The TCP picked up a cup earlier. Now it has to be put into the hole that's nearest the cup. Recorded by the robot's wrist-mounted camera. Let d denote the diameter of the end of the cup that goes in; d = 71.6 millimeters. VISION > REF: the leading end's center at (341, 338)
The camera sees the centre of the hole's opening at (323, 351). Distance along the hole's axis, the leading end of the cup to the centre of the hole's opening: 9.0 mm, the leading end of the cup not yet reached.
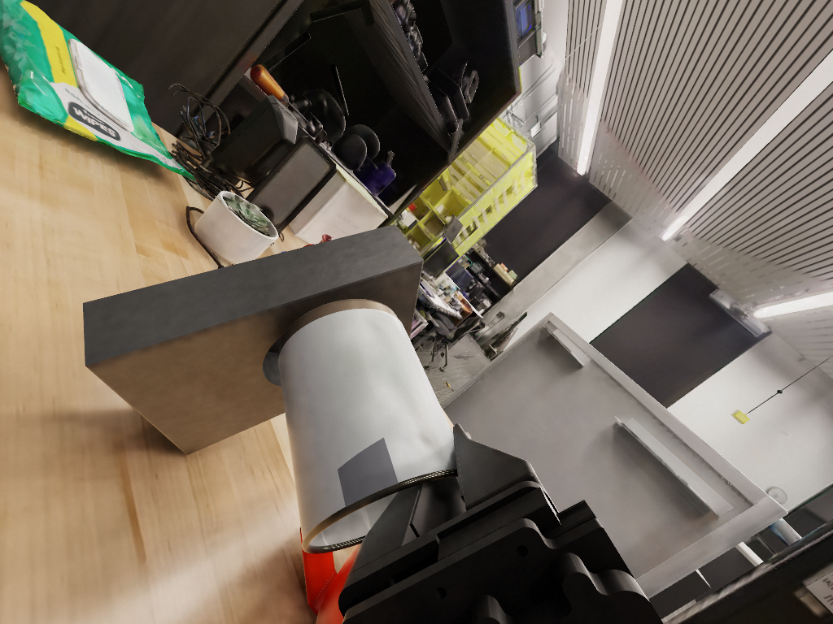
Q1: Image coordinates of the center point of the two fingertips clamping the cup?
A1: (452, 441)
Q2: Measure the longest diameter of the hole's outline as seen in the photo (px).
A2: 122 px
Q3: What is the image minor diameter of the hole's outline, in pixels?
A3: 63 px
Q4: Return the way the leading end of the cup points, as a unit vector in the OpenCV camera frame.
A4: [-0.36, -0.72, 0.60]
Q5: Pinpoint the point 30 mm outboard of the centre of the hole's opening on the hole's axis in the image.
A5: (342, 390)
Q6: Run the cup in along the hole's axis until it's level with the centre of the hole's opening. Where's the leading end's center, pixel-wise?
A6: (335, 327)
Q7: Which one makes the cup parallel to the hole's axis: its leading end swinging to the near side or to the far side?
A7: Near side
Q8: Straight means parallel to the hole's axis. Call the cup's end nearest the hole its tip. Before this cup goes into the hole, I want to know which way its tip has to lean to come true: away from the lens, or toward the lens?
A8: Toward the lens
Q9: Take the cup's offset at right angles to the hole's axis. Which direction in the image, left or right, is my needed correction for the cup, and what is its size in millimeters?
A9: Left, 12.8 mm
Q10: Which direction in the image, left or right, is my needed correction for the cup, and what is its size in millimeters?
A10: Left, 12.8 mm
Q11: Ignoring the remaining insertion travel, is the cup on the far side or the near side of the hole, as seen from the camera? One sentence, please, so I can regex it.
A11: It is on the near side.
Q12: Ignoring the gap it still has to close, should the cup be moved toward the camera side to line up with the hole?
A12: No
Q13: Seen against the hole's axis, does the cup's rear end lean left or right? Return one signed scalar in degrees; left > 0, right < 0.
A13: 9.1
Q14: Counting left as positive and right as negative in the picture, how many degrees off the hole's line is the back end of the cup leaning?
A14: 9.1°
